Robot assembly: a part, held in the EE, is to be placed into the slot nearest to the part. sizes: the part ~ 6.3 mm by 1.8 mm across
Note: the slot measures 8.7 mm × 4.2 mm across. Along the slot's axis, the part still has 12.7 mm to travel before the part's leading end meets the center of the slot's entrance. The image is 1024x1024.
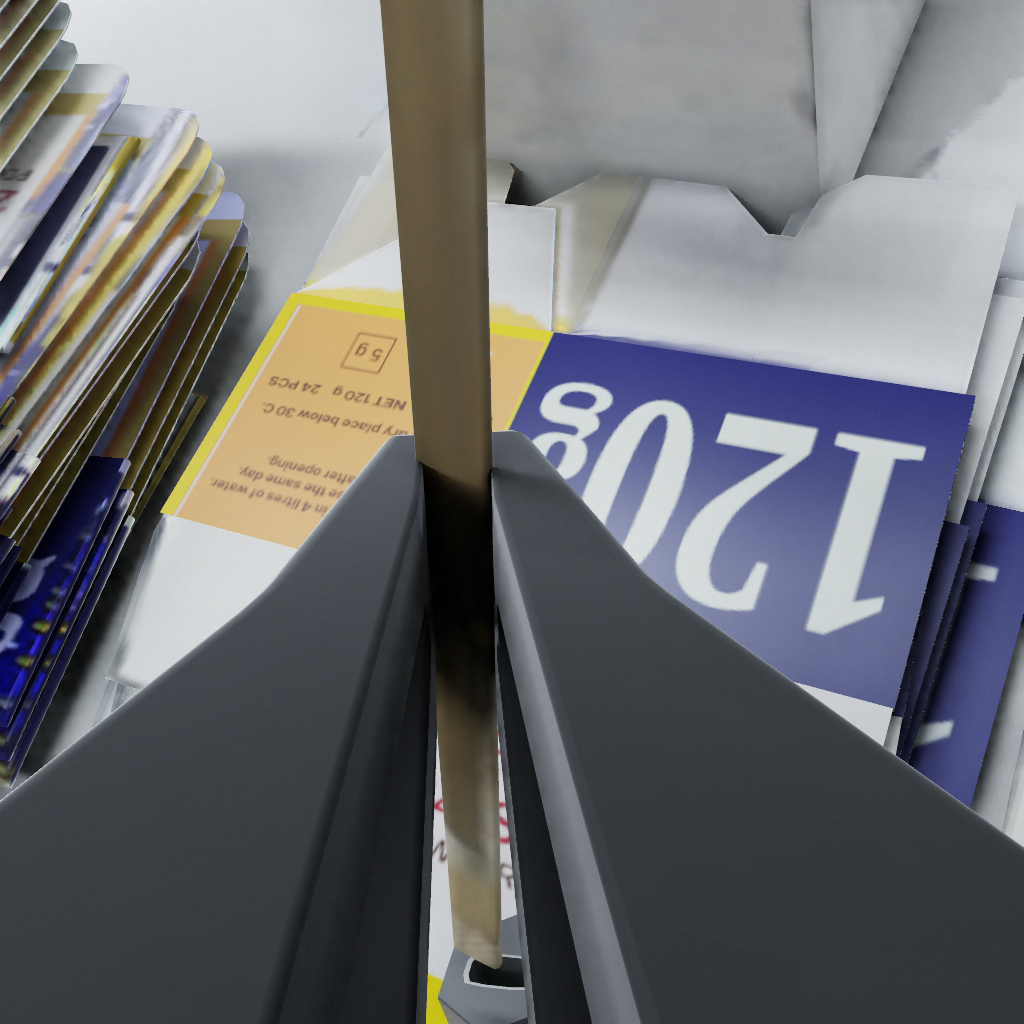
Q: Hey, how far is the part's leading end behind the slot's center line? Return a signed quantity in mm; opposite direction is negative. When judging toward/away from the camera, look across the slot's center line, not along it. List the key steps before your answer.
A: Leading end at (477, 952), slot at (501, 971)
Gap along the axis ≈ 12.7 mm
Pushed straight in, it lands at (501, 1014)
Its miss has a component of 39.6 px toward the viewer
Scale that way ≈ 6.81 px/mm
Offset = 39.6 / 6.81 = 5.8 mm
Answer: -5.8
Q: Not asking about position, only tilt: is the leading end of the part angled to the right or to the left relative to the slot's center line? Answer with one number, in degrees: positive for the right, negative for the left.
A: -9
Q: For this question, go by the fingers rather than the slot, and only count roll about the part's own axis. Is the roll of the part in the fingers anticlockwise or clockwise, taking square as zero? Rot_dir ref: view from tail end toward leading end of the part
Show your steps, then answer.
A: Across its leading end, its midline runs from (455, 940) to (500, 964)
Square in the fingers, that would run from (451, 953) to (504, 951)
So it's rolled about 32° clockwise
Answer: Clockwise
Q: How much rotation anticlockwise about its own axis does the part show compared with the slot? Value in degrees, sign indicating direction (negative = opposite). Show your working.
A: Across its leading end, its midline runs from (455, 940) to (500, 964)
Matched to the slot, that would run from (452, 946) to (503, 958)
So it's rolled about 15° clockwise
Answer: -15
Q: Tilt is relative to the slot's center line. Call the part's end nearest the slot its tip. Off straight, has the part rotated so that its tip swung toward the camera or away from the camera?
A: Away from the camera
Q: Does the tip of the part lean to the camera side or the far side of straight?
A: It leans to the far side, by 12°.
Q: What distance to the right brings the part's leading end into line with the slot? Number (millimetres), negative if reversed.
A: 1.9
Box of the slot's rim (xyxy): [468, 955, 534, 987]
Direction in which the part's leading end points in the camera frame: [0.00, 0.75, 0.66]
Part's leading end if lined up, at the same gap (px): (478, 909)
